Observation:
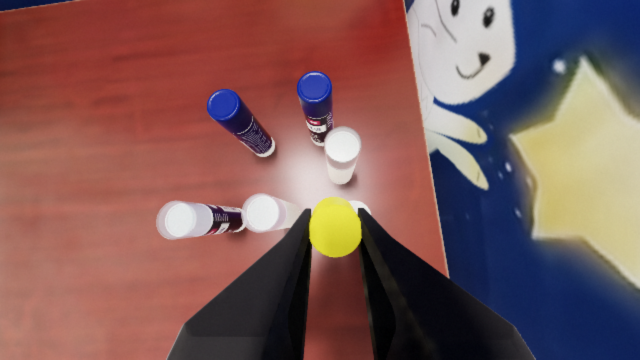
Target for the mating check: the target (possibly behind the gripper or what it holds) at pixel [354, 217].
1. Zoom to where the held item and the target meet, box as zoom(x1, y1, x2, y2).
zoom(250, 150, 390, 290)
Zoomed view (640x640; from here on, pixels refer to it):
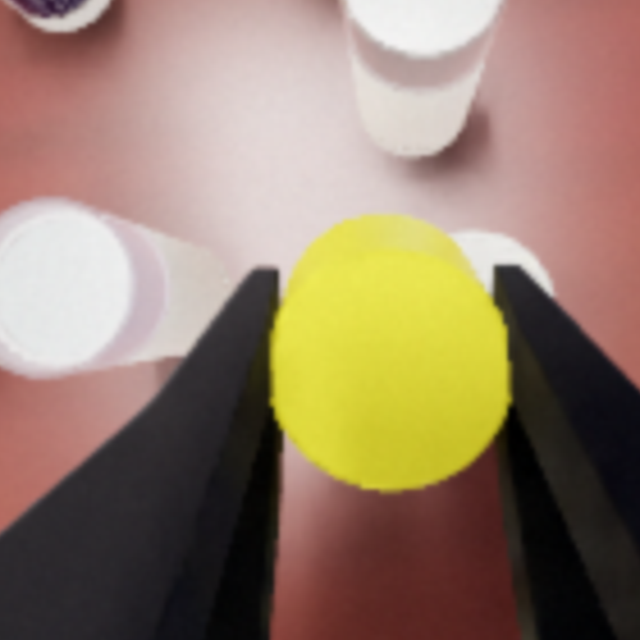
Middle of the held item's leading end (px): (383, 312)
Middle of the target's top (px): (476, 310)
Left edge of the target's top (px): (395, 310)
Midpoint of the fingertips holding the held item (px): (385, 304)
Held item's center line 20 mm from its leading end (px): (388, 358)
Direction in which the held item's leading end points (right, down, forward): [0.04, -0.08, 1.00]
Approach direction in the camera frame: [0.07, 0.17, 0.98]
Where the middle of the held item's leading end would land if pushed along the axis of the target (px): (385, 313)
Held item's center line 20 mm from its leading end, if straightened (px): (381, 311)
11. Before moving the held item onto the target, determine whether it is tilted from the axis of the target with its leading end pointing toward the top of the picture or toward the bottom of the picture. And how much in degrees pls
Up, 14°
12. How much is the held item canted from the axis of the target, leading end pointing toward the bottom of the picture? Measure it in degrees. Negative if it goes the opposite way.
-14
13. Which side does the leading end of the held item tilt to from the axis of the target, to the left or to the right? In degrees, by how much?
Left, 2°
